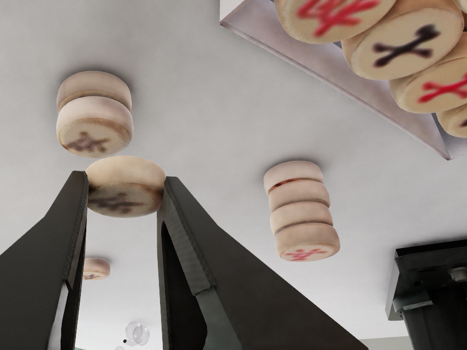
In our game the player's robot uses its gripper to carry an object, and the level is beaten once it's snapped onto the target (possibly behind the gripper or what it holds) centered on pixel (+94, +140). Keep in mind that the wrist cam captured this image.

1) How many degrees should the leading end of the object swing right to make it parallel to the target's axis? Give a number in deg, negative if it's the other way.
-1
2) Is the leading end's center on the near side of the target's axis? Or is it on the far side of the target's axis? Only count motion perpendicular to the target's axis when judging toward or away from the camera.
Near side
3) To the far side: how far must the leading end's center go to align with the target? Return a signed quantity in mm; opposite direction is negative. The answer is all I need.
+4.2
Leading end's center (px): (124, 174)
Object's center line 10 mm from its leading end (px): (124, 203)
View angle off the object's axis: 61°
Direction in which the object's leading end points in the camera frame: [0.01, -0.85, 0.52]
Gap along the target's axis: 15.5 mm
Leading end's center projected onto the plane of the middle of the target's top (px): (124, 134)
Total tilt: 1°
